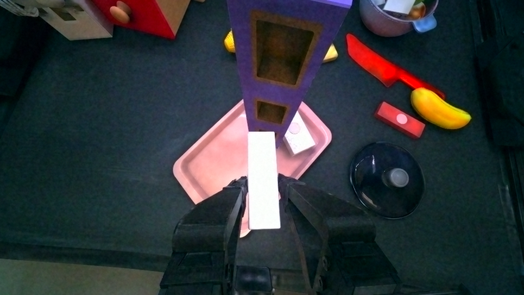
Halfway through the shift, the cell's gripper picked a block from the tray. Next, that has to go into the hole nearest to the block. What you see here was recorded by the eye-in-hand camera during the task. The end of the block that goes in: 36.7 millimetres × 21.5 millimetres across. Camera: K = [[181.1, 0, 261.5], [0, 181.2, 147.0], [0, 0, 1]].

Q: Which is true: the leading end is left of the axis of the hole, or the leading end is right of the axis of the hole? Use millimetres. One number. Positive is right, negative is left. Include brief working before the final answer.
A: Leading end at [260, 140], hole at [270, 113]
Gap along the axis ≈ 25.6 mm
Pushed straight in, it lands at [266, 113]
Its miss has a component of 3.4 px left
Scale that way ≈ 1.1 px/mm
Offset = 3.4 / 1.1 = 3.1 mm
Answer: -3.1
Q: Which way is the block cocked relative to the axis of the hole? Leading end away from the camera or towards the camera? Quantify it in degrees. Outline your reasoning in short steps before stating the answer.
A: If it were straight, the block would be seen about 76° from end-on
It's seen about 67° from end-on
Its tail end leans 76 - 67 = 9° towards the camera, so its leading end points away from the camera
Answer: Away, 9°
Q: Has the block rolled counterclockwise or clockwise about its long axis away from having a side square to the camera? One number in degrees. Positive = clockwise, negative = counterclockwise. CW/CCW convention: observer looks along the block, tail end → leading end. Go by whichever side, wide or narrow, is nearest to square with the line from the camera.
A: +3
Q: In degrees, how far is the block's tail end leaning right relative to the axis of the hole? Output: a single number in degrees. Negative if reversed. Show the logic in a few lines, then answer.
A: Leading end at [260, 140]
50 mm back along its center line: [262, 198]
If it were straight, that would be at [246, 197]
The difference has a component of 15.7 px right
At about 1.24 px/mm, that's 15.7 / 1.24 = 12.7 mm
Its tail end leans asin(12.7 / 50) = 15° that way, so its leading end points left
Answer: +15
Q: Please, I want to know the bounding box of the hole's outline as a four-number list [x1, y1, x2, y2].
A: [257, 100, 287, 124]
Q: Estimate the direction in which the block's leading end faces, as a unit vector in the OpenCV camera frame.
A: [-0.03, -0.94, 0.35]
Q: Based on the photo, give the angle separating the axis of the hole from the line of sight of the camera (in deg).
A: 67°
